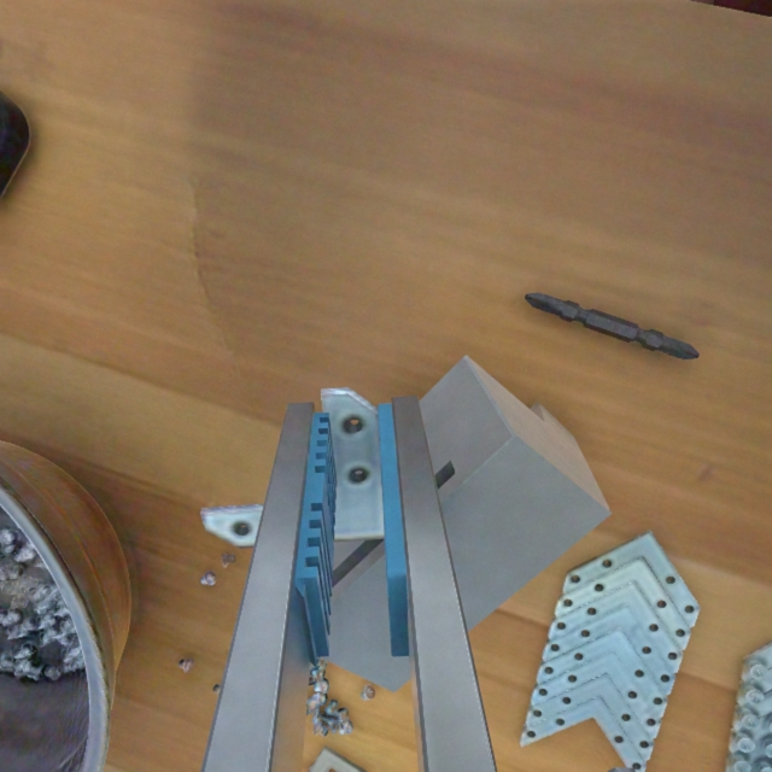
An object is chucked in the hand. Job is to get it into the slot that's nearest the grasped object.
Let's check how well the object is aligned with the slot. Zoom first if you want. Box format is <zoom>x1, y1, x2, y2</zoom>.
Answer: <zoom>140, 352, 560, 772</zoom>
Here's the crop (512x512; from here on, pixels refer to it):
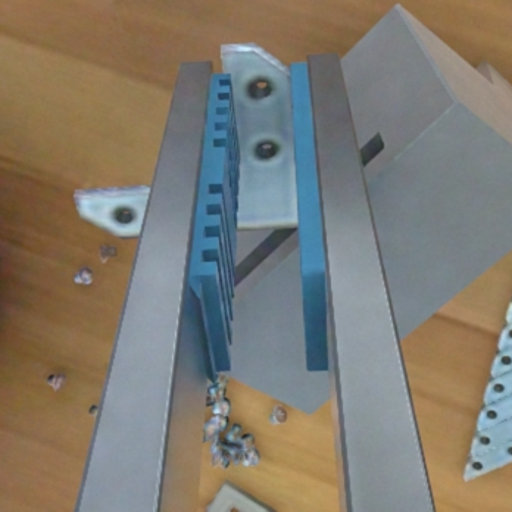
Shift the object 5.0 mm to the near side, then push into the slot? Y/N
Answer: No. That move goes the wrong way. Roll the object 7 deg counterclockwise, as seen from its tail end. Move the object 5.0 mm to the far side. Then slide it straight in.
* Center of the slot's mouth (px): [295, 220]
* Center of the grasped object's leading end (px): [305, 224]
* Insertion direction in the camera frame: [0.73, 0.56, 0.40]
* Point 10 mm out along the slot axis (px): [261, 198]
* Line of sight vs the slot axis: 59 deg
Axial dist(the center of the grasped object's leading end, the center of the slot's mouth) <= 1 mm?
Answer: Yes
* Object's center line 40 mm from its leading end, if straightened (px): [149, 127]
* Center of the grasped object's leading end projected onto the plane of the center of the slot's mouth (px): [307, 225]
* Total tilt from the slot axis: 1 deg
